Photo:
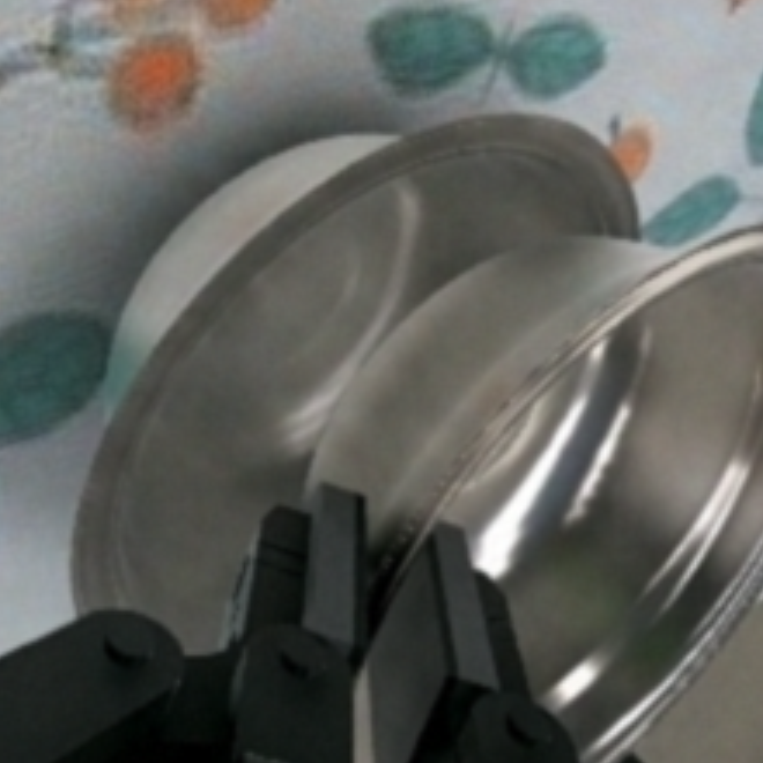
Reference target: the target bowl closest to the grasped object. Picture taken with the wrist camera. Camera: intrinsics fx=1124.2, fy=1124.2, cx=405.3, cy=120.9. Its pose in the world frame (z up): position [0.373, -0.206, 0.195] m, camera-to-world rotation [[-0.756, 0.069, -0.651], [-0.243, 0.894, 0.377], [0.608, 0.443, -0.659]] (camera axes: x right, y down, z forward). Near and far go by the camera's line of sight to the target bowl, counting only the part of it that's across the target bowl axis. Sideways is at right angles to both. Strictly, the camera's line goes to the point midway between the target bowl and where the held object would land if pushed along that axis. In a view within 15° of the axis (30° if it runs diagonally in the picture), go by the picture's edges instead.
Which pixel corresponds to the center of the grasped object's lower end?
[461, 413]
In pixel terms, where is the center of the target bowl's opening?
[400, 420]
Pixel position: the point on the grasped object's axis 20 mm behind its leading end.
[530, 476]
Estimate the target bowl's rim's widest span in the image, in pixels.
638
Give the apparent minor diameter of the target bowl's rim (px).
340
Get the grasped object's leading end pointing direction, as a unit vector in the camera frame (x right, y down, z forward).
[-0.61, -0.41, 0.68]
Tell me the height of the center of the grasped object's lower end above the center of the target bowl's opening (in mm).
5
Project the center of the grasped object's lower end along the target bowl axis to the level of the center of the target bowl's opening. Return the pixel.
[446, 399]
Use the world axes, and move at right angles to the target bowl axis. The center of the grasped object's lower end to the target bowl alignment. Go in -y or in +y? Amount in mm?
2 mm +y
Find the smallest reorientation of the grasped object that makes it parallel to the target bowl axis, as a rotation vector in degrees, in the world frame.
[-2, -1, 0]
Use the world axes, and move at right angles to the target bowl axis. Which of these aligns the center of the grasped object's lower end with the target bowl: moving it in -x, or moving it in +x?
+x
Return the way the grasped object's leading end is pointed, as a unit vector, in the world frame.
[-0.01, 0.04, -1.00]
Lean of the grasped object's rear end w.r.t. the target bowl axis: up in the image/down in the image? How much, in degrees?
1° up
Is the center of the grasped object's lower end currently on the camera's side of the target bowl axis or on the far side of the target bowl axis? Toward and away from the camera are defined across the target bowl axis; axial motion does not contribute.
far side
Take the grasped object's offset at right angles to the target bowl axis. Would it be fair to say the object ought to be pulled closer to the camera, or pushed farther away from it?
pulled
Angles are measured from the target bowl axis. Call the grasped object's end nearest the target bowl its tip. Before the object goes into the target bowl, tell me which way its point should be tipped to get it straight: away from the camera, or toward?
Toward
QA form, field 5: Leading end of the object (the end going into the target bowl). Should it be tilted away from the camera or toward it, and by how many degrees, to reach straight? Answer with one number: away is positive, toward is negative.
-2°
